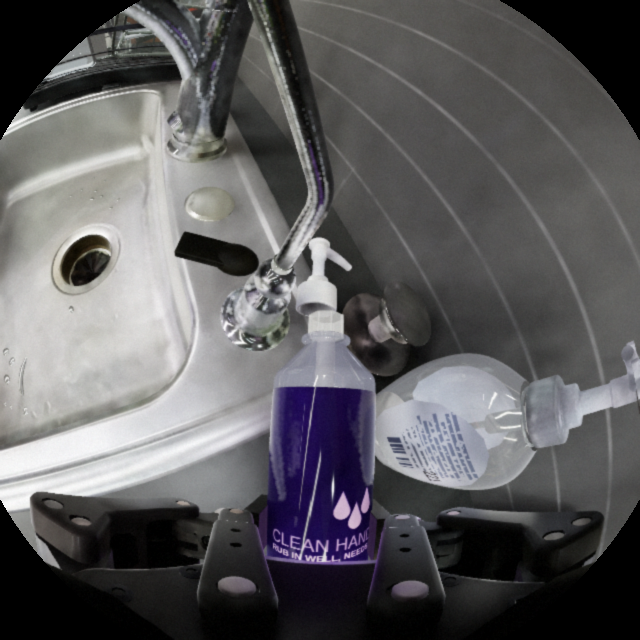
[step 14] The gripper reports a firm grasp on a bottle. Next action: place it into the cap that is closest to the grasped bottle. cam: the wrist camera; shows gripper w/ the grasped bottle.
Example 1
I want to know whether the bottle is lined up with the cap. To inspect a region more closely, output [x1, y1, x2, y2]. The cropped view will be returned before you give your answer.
[250, 260, 460, 470]
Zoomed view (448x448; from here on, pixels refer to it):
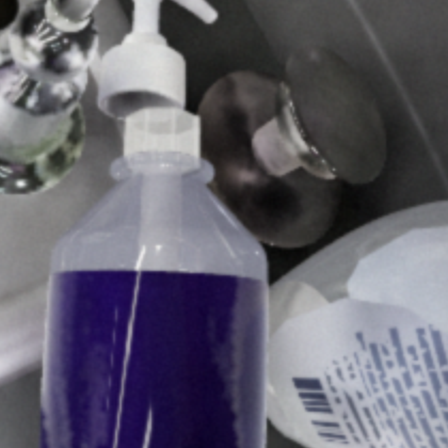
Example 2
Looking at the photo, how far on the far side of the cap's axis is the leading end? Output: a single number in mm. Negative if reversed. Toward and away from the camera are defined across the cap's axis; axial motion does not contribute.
-17.3
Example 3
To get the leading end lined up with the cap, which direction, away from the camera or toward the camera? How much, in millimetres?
away, 17.3 mm
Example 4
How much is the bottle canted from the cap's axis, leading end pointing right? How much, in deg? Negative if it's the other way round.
-1
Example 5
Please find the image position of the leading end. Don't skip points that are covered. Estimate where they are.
[163, 123]
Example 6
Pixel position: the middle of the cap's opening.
[140, 107]
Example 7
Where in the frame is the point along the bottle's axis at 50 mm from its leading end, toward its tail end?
[155, 337]
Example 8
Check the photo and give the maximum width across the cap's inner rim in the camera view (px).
72 px
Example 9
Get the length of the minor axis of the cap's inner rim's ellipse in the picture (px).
29 px
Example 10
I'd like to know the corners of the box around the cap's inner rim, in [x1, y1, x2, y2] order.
[105, 91, 177, 121]
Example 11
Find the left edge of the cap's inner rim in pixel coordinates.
[104, 105]
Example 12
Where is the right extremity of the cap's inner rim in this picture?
[177, 109]
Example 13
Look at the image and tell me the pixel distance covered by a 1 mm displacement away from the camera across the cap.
1.5
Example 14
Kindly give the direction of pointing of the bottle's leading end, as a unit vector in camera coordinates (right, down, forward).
[0.04, -0.92, 0.39]
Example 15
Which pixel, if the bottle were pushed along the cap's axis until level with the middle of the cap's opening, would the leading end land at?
[165, 80]
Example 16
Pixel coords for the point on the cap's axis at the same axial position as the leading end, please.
[138, 146]
